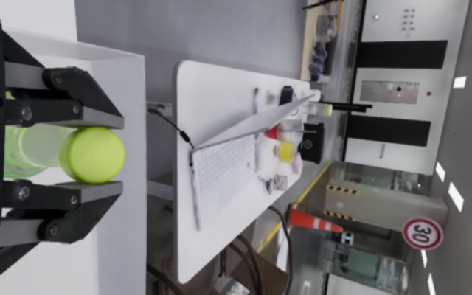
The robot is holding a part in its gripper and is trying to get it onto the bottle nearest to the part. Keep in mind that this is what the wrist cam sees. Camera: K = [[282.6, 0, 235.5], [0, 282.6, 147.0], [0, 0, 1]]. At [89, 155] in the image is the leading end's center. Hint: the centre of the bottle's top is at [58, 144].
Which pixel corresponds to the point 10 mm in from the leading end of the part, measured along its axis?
[97, 155]

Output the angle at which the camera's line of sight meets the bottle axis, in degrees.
32.3 degrees

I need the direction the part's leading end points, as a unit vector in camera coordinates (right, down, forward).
[-0.76, 0.02, 0.65]

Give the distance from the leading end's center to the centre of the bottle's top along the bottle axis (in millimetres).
19.0 mm

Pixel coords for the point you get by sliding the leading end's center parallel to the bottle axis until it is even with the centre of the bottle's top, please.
[67, 150]

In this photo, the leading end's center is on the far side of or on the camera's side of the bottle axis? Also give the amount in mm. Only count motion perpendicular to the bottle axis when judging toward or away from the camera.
far side, 6.0 mm

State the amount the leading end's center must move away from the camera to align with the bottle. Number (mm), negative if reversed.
-6.0

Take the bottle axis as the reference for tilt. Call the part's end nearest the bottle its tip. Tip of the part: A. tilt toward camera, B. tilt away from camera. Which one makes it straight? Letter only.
A

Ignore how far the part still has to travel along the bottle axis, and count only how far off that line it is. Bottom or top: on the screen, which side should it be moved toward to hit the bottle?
top

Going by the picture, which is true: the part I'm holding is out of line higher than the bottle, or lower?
lower

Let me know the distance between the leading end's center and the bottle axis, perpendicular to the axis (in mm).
6.2 mm
